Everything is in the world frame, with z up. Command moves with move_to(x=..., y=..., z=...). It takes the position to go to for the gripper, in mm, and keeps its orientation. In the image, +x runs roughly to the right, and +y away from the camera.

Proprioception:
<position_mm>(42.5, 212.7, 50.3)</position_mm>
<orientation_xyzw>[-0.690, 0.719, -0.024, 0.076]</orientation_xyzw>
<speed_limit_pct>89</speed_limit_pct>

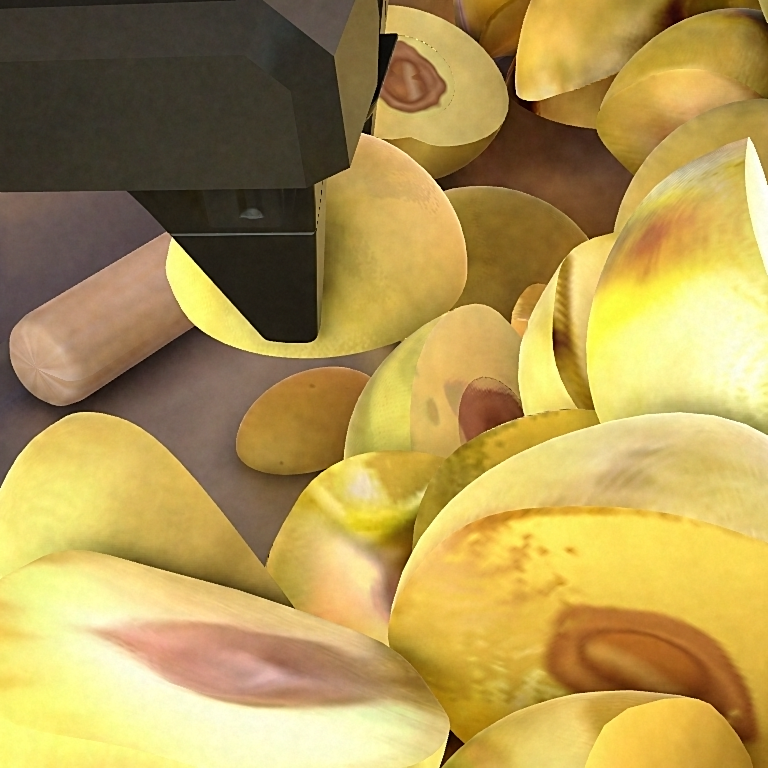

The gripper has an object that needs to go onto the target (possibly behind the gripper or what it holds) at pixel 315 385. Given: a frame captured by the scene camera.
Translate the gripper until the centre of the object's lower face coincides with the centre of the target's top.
move_to(x=41.8, y=215.7, z=17.9)
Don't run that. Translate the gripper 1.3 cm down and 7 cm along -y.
move_to(x=42.5, y=142.7, z=37.3)
